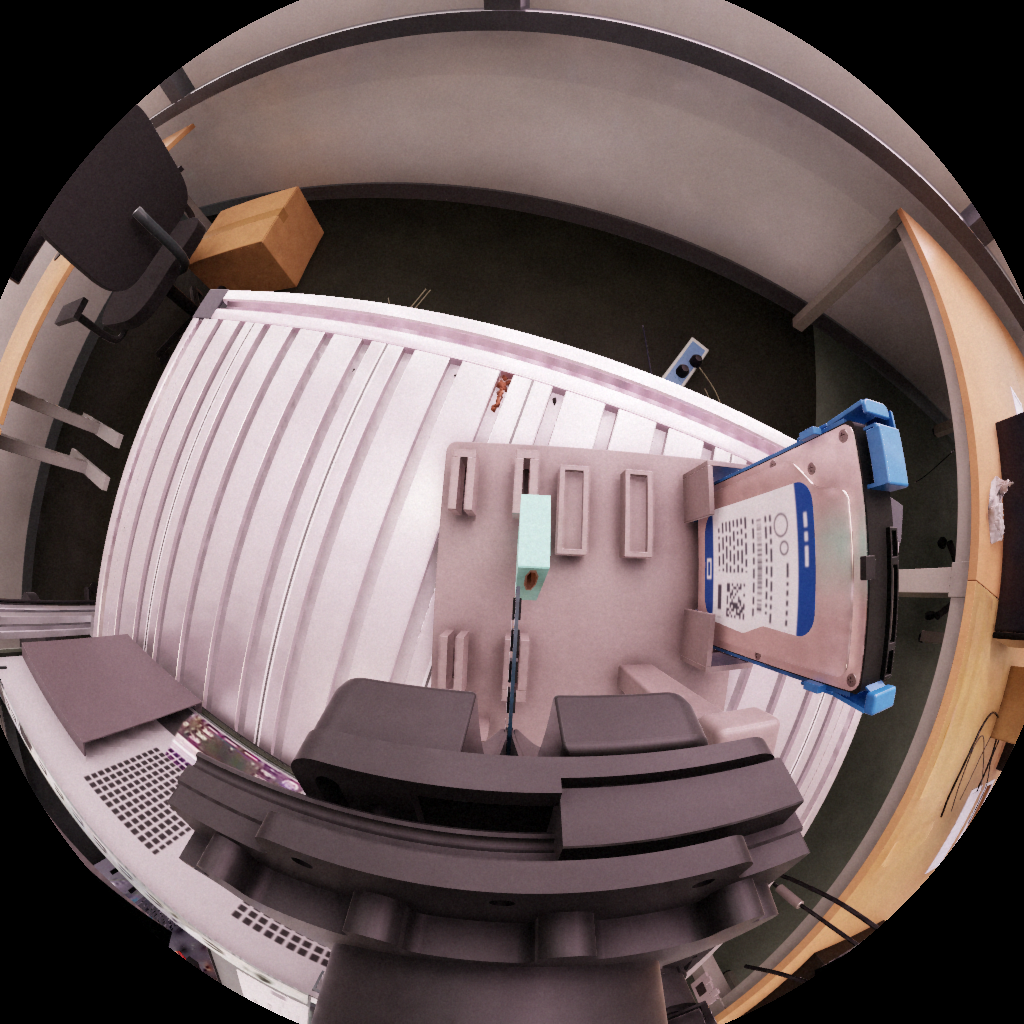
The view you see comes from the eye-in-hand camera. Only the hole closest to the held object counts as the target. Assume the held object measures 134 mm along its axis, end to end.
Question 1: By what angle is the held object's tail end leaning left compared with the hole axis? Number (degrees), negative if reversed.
0
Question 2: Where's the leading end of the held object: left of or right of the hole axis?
Left
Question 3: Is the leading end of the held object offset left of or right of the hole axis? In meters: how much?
Left, 0.005 m
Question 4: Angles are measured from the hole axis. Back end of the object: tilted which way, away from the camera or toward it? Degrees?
Away from the camera, 8°
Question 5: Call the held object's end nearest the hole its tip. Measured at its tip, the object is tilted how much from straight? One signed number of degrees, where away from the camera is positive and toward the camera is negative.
-8°
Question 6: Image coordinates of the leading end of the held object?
[517, 588]
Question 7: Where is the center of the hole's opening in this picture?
[530, 581]
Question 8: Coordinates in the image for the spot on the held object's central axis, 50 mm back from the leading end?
[511, 703]
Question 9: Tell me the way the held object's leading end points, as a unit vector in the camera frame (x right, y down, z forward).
[0.06, -0.97, 0.26]
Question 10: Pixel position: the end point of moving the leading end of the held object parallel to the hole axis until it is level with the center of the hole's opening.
[518, 581]
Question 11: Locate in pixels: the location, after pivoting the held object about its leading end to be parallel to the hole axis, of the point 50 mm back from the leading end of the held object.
[511, 706]
